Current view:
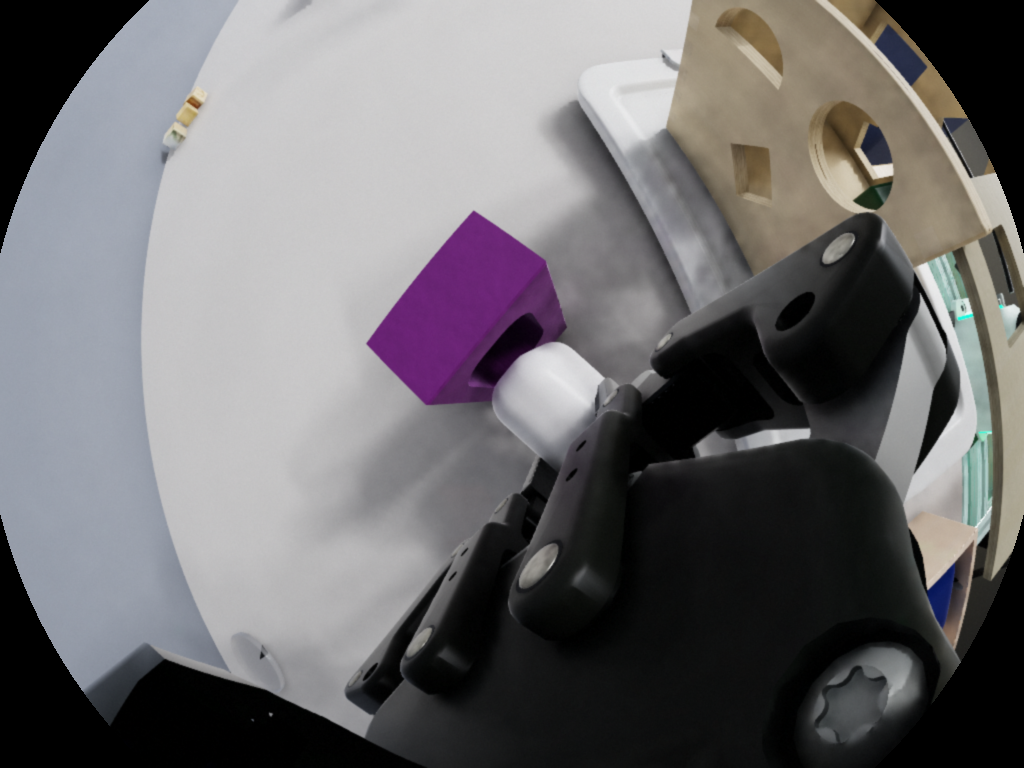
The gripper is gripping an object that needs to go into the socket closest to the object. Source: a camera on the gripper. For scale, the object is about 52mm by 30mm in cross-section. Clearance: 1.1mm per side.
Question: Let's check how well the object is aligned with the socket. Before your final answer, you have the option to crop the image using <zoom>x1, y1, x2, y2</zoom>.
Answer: <zoom>430, 270, 620, 460</zoom>
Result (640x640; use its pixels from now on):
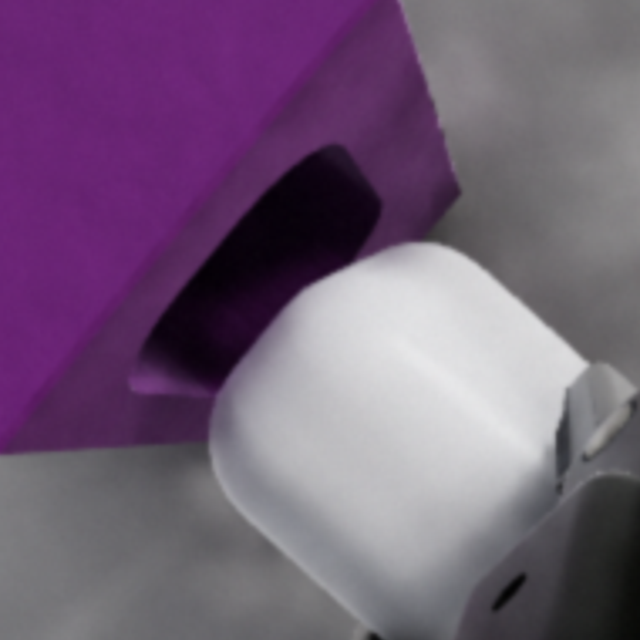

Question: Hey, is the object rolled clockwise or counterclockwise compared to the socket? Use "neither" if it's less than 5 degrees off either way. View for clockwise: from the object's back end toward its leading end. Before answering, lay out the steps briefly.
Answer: Across its leading end, its midline runs from (249, 374) to (352, 250)
Matched to the socket, that would run from (244, 376) to (355, 250)
So it's rolled about 13° counterclockwise
Final answer: counterclockwise

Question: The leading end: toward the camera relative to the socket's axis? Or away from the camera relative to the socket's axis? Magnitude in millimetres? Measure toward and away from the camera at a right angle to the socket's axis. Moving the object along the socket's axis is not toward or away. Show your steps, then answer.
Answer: Leading end at (300, 313), socket at (272, 286)
Gap along the axis ≈ 4.0 mm
Pushed straight in, it lands at (274, 291)
Its miss has a component of 4.8 px away from the camera
Scale that way ≈ 1.98 px/mm
Offset = 4.8 / 1.98 = 2.4 mm
Final answer: away, 2.4 mm

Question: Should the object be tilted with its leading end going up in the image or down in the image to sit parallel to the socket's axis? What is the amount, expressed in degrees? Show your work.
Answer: Leading end at (300, 313)
30 mm back along its center line: (498, 491)
If it were straight, that would be at (501, 489)
The difference has a component of 3.8 px down in the image
At about 8.98 px/mm, that's 3.8 / 8.98 = 0.4 mm
Its back end leans asin(0.4 / 30) = 1° that way, so its leading end points up in the image
Final answer: down, 1 degree

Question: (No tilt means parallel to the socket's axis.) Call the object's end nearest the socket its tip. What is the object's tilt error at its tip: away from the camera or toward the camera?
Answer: The tip is off by 5° toward the camera.

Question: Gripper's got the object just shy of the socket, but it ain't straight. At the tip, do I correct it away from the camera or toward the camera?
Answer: Away

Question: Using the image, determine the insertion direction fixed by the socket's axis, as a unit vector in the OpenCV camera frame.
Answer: [-0.74, -0.65, 0.17]

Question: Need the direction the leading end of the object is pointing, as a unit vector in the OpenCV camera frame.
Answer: [-0.74, -0.67, 0.08]

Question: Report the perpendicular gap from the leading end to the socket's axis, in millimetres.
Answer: 2.4 mm
